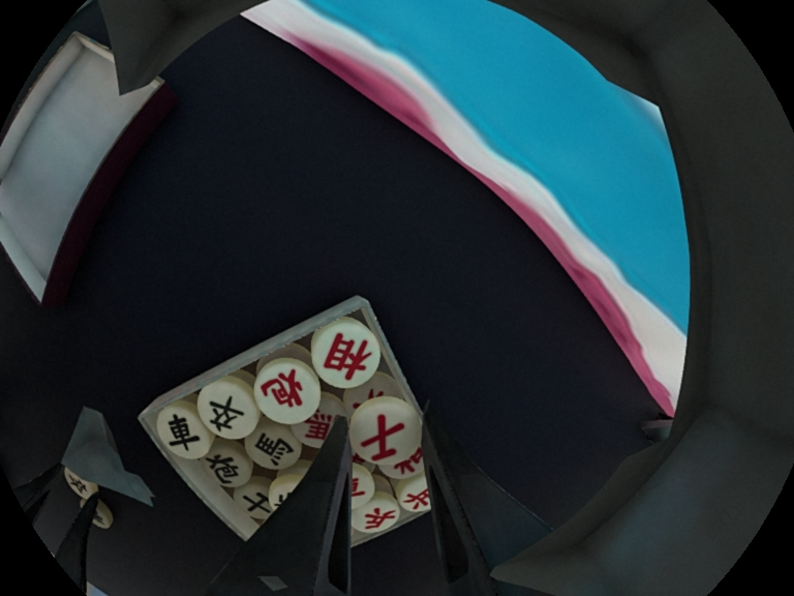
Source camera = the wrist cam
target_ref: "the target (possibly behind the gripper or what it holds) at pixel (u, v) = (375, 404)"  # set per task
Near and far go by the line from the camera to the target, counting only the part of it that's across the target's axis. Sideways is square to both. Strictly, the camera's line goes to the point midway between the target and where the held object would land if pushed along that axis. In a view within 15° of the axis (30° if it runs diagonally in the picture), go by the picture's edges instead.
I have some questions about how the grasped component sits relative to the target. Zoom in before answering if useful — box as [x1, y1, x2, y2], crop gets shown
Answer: [310, 340, 440, 470]
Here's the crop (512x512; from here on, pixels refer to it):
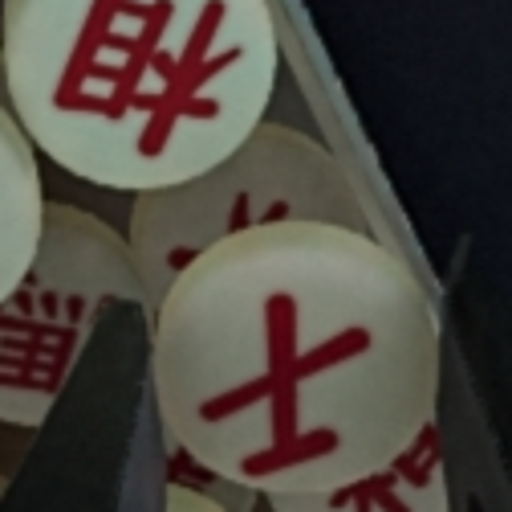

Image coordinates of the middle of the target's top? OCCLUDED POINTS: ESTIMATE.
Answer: [256, 253]

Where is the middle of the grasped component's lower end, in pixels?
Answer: [294, 339]

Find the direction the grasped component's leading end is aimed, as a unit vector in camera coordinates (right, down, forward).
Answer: [-0.06, -0.04, 1.00]

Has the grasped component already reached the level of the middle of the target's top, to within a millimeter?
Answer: no

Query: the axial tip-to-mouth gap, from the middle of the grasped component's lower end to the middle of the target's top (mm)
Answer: 19 mm

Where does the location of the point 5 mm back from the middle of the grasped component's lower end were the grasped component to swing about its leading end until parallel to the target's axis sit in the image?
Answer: [307, 364]

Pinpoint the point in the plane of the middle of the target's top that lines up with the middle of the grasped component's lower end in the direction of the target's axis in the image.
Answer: [253, 259]

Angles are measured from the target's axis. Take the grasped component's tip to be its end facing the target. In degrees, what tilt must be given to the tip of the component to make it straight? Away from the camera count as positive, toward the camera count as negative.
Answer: -8°

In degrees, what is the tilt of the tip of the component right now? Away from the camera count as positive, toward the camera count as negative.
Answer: +8°

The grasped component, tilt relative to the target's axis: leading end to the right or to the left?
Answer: right

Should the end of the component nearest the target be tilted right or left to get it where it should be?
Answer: left
